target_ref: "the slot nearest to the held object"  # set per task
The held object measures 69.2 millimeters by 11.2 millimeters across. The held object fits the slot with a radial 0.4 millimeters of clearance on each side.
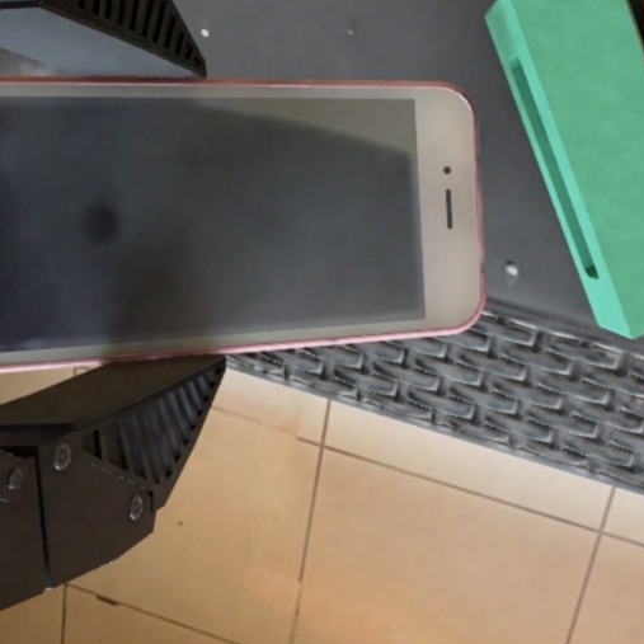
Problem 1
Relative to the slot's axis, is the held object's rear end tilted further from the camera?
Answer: No
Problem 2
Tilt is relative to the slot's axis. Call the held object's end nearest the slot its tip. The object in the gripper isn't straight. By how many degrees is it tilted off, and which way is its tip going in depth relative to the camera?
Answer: 7°, tip away from the camera
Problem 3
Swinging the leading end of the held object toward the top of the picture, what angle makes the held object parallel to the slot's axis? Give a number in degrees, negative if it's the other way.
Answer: 19
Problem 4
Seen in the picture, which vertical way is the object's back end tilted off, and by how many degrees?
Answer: Up, 19°
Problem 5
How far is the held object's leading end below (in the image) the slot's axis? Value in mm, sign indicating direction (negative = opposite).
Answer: 2.4
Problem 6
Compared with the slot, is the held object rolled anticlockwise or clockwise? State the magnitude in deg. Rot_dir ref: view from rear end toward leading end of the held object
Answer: 0 deg
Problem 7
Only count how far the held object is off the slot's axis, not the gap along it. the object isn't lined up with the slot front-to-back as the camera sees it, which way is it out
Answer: forward, toward the camera
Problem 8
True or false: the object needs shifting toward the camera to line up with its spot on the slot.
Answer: False
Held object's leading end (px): (479, 208)
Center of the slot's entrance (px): (553, 169)
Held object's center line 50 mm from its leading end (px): (297, 215)
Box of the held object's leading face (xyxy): [469, 101, 489, 312]
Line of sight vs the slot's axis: 73 deg
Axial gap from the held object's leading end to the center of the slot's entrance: 26.4 mm
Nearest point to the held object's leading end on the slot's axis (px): (472, 202)
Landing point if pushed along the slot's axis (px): (562, 175)
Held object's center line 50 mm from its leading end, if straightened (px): (311, 275)
